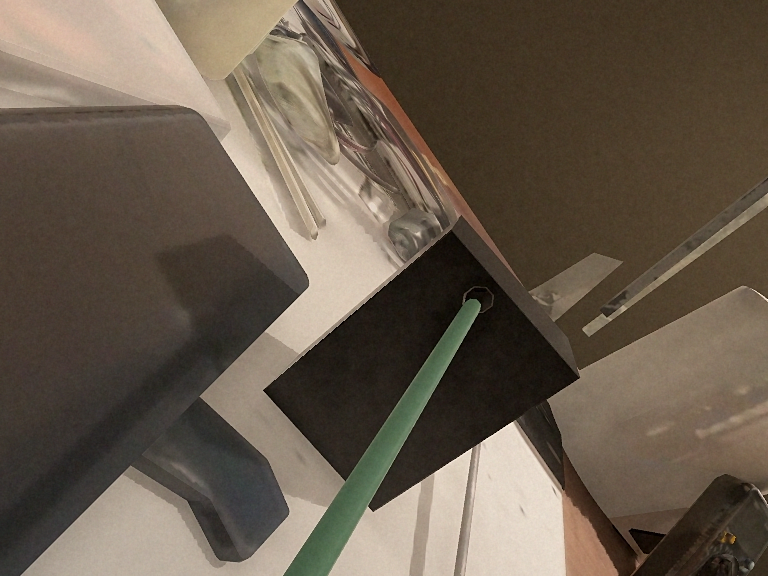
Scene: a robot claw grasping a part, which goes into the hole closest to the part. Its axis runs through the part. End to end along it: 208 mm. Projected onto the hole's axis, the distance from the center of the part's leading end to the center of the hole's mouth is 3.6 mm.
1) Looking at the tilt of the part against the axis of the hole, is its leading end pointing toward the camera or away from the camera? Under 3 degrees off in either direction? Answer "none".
Toward
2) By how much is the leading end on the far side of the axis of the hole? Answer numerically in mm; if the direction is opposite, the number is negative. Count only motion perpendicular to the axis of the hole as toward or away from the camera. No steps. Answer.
1
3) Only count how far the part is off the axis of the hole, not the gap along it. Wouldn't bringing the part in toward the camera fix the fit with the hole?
Yes
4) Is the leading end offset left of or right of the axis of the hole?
Left
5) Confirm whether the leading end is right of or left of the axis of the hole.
Left
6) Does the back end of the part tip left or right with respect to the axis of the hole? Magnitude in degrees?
Left, 8 degrees
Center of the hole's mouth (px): (478,300)
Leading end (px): (472,306)
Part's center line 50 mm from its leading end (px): (414,400)
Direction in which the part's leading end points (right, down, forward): [0.39, -0.36, 0.85]
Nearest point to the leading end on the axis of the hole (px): (477,303)
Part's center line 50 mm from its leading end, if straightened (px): (455,379)
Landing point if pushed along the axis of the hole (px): (473,302)
